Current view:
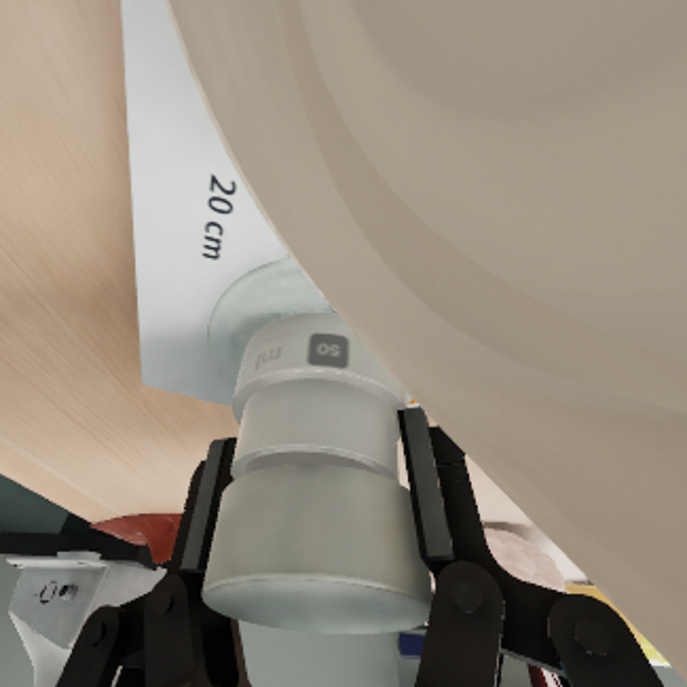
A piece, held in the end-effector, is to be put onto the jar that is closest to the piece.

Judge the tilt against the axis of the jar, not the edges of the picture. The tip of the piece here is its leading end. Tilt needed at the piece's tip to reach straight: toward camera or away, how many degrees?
Toward, 4°
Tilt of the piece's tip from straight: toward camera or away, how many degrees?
Away, 4°
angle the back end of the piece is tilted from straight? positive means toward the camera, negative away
+4°
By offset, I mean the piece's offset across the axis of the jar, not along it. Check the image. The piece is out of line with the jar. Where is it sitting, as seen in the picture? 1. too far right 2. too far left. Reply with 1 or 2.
1
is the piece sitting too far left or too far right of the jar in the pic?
too far right
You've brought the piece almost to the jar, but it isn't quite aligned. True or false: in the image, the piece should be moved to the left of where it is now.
True
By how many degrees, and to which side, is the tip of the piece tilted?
2° to the left
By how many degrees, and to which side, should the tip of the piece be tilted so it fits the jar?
2° to the right
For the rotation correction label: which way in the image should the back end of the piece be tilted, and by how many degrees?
Left, 2°
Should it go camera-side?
Yes.
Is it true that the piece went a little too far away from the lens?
Yes
